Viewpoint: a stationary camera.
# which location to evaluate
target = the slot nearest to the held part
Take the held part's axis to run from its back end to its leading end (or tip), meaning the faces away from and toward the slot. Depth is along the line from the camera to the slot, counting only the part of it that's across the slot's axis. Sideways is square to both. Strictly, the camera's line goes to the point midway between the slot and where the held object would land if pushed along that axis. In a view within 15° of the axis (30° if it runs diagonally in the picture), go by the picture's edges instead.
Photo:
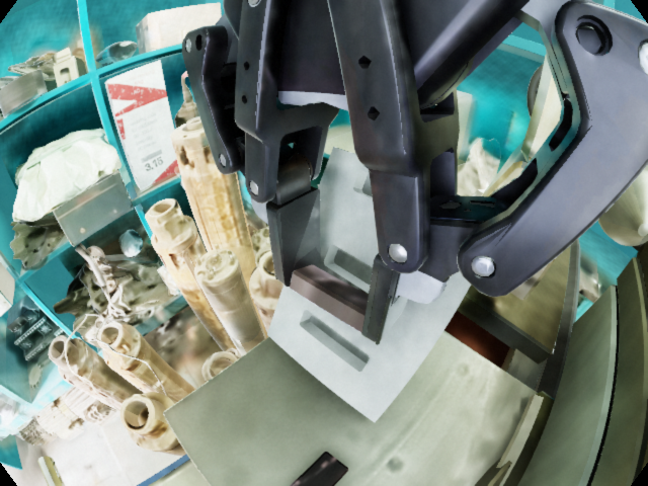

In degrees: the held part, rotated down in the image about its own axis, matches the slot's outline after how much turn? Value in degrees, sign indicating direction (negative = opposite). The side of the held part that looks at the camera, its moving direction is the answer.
4
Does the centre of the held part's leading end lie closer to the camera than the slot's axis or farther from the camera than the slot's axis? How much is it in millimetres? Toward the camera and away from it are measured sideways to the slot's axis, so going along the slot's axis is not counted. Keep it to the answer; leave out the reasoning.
7.5 mm farther
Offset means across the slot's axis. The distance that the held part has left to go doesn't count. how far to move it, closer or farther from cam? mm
closer, 7.5 mm
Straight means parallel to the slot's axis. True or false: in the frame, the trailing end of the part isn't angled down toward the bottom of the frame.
False
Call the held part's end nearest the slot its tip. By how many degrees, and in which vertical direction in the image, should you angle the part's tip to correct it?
3° down
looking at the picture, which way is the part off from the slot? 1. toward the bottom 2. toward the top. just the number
1
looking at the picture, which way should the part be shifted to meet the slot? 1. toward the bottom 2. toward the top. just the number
2
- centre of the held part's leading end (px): x=344, y=291
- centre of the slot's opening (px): x=362, y=276
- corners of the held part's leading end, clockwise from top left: x=311, y=262, x=387, y=303, x=380, y=322, x=307, y=280
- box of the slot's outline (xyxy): [322, 243, 409, 311]
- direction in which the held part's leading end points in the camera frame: [0.57, -0.11, 0.81]
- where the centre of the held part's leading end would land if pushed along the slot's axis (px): x=351, y=288
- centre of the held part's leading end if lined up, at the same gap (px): x=356, y=278
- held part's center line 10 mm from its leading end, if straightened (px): x=331, y=296
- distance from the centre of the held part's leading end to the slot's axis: 8.2 mm
